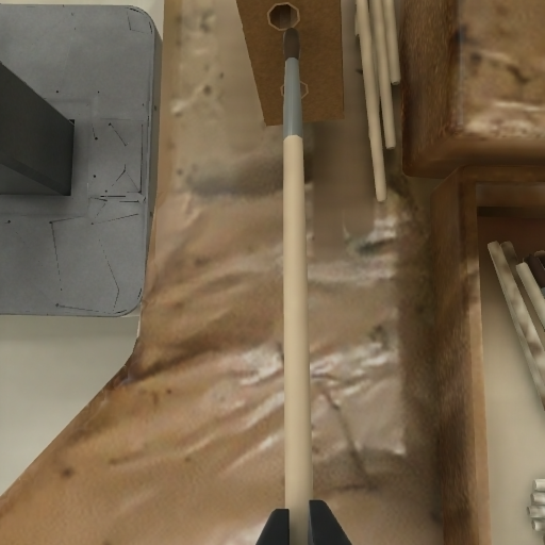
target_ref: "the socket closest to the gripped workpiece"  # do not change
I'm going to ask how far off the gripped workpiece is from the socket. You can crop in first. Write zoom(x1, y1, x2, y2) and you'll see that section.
zoom(230, 0, 350, 120)
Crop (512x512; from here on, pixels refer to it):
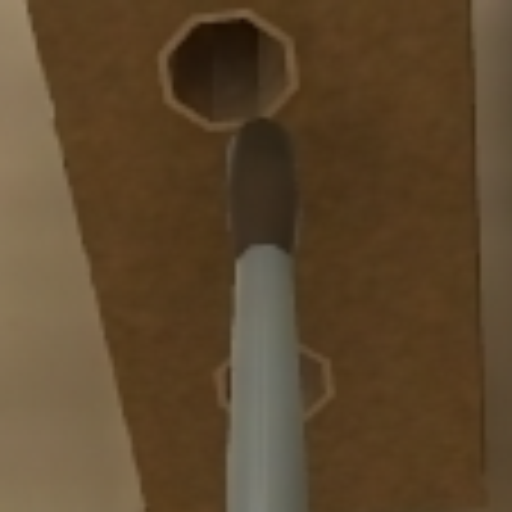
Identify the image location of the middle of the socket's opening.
(228, 71)
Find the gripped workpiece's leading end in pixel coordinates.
(261, 117)
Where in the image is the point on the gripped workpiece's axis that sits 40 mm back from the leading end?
(268, 470)
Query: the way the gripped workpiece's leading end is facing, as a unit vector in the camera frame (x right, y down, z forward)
[0.00, -0.88, 0.48]
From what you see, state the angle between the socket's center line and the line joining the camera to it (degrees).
40°
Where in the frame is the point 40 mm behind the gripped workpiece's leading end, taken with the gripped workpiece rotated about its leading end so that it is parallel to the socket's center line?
(264, 499)
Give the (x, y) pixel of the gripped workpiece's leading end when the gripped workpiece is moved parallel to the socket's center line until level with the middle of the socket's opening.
(261, 35)
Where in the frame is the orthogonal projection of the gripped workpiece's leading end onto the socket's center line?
(228, 153)
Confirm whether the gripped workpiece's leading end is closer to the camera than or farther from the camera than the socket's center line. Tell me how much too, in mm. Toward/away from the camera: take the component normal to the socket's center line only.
closer, 3.5 mm
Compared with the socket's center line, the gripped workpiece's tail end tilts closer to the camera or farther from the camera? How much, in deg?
closer, 4°
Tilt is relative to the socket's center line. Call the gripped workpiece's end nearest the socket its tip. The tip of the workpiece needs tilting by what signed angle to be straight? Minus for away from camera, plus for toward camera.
+4°
